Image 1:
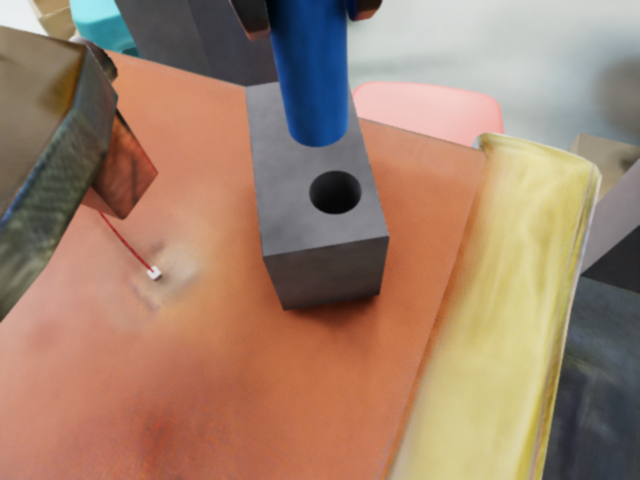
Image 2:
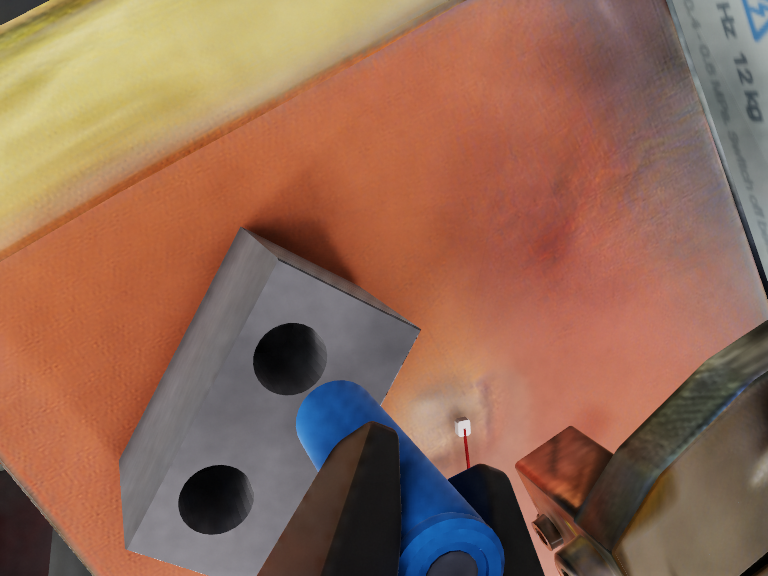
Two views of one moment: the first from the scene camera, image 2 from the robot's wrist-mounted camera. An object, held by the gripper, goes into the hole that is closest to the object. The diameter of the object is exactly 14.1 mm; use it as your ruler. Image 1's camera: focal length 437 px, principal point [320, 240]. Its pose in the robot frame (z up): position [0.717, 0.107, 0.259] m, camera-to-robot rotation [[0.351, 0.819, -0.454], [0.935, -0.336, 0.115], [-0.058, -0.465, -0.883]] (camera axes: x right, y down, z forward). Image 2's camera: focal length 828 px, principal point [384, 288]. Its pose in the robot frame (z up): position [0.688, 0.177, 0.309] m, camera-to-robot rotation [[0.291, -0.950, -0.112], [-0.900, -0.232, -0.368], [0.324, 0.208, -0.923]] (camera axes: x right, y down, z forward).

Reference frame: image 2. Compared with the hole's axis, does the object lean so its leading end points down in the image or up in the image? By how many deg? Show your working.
Leading end at [335, 417]
30 mm back along its center line: [394, 498]
If it were straight, that would be at [394, 494]
The difference has a component of 3.7 px down in the image
At about 6.69 px/mm, that's 3.7 / 6.69 = 0.6 mm
Its back end leans asin(0.6 / 30) = 1° that way, so its leading end points up in the image
So: 1° up
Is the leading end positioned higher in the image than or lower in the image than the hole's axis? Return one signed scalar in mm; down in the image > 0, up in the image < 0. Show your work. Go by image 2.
Leading end at [335, 417], hole at [290, 359]
Gap along the axis ≈ 26.0 mm
Pushed straight in, it lands at [300, 371]
Its miss has a component of 13.4 px down in the image
Scale that way ≈ 4.8 px/mm
Offset = 13.4 / 4.8 = 2.8 mm
So: 2.8
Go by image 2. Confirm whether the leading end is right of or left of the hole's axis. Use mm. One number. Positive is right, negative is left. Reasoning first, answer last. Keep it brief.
Leading end at [335, 417], hole at [290, 359]
Gap along the axis ≈ 26.0 mm
Pushed straight in, it lands at [300, 371]
Its miss has a component of 9.3 px right
Scale that way ≈ 4.95 px/mm
Offset = 9.3 / 4.95 = 1.9 mm
So: 1.9
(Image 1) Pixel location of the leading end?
[318, 126]
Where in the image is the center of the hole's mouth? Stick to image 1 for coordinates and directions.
[335, 191]
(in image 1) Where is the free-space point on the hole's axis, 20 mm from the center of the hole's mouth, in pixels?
[333, 145]
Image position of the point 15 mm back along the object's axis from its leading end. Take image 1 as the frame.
[312, 74]
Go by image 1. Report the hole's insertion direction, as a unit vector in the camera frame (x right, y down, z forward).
[0.06, 0.47, 0.88]
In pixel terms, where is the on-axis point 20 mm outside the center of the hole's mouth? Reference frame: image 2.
[315, 392]
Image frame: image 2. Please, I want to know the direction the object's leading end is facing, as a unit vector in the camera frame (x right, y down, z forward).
[-0.33, -0.23, 0.92]
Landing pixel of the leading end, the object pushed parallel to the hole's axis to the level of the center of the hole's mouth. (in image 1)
[324, 189]
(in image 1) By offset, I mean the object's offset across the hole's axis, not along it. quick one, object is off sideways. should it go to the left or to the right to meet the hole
to the right
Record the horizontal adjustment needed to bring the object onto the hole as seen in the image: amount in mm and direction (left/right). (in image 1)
3.2 mm right
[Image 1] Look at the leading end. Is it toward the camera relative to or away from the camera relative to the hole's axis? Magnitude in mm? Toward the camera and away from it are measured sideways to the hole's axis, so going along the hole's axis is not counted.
1.2 mm away
